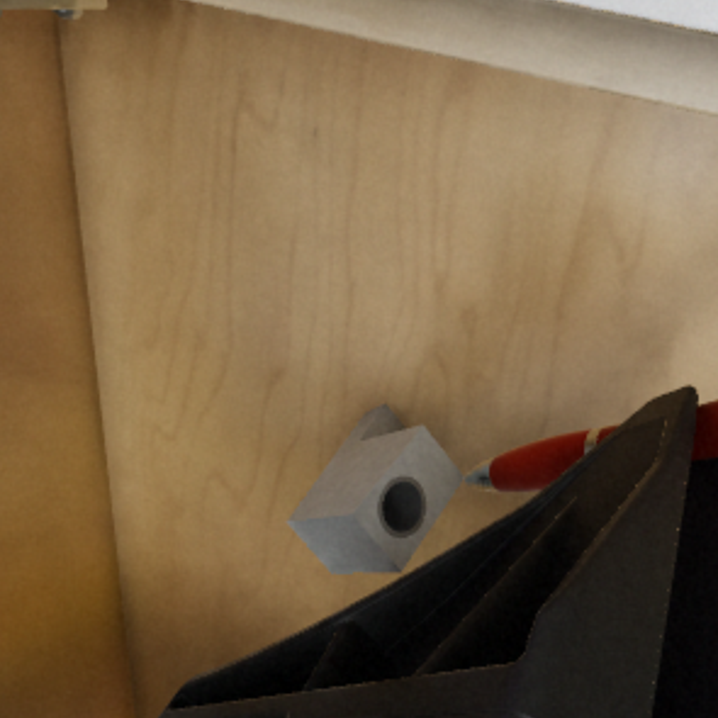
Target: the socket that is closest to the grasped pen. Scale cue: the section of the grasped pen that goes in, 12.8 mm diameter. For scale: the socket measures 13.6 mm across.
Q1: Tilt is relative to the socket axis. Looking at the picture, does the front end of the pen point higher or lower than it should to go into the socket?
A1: lower
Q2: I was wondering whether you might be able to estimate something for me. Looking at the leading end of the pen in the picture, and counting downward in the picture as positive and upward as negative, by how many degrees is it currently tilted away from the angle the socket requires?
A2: +2°
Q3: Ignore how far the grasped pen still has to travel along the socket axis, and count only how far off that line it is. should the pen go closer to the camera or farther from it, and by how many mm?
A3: closer to the camera, 18 mm
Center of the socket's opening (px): (402, 506)
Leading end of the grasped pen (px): (469, 479)
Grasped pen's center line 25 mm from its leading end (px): (524, 468)
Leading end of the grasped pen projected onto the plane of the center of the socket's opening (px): (451, 482)
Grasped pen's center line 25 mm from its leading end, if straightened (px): (524, 471)
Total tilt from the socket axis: 2°
